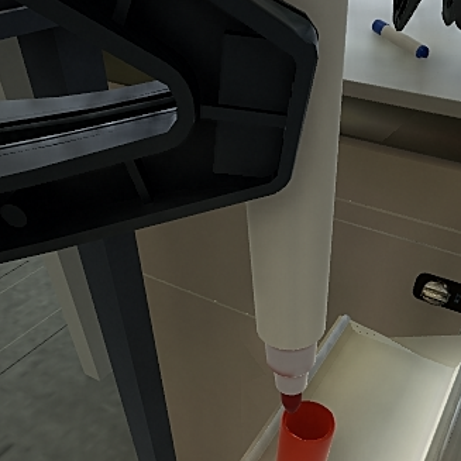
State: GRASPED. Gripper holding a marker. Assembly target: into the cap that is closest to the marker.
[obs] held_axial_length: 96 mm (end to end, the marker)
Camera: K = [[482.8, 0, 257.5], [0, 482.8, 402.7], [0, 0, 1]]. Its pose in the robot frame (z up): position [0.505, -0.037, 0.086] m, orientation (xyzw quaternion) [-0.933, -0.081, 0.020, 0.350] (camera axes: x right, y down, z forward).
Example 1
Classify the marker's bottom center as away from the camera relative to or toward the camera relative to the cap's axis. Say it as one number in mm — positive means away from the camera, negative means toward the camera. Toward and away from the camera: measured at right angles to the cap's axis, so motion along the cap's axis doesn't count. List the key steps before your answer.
Bottom at (291, 411), cap at (308, 420)
Gap along the axis ≈ 3.0 mm
Pushed straight in, it lands at (290, 421)
Its miss has a component of 3.0 px toward the camera
Scale that way ≈ 3.98 px/mm
Offset = 3.0 / 3.98 = 0.8 mm
So: -0.8
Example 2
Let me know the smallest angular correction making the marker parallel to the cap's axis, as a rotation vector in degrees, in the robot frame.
[0, 4, 0]
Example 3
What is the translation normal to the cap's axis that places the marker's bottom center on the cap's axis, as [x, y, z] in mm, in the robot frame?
[3.5, 0.8, 0.0]
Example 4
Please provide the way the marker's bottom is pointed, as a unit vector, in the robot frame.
[0.08, 0.00, -1.00]
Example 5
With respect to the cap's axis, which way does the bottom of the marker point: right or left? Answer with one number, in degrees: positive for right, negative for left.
4
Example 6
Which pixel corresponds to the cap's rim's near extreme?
(306, 439)
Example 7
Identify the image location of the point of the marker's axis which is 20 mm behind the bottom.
(290, 329)
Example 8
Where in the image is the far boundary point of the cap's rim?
(310, 403)
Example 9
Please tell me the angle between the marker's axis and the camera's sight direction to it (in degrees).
40
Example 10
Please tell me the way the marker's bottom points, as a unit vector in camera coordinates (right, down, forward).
[0.06, 0.66, 0.75]
